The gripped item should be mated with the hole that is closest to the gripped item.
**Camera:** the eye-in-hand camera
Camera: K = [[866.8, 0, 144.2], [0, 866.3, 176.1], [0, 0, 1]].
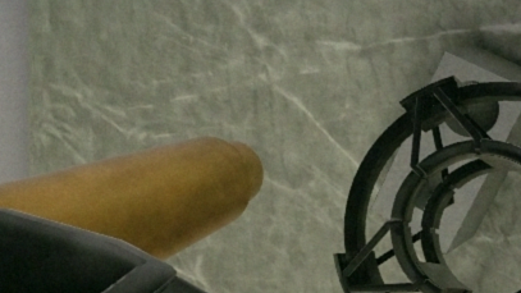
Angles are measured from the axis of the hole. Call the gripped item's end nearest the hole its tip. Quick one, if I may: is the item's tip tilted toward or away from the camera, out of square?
Away
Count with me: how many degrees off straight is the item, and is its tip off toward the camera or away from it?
10.1 degrees, away from the camera.
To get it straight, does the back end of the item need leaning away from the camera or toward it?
Away from the camera
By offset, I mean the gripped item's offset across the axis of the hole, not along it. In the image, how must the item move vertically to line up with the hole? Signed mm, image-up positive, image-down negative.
-4.9 mm
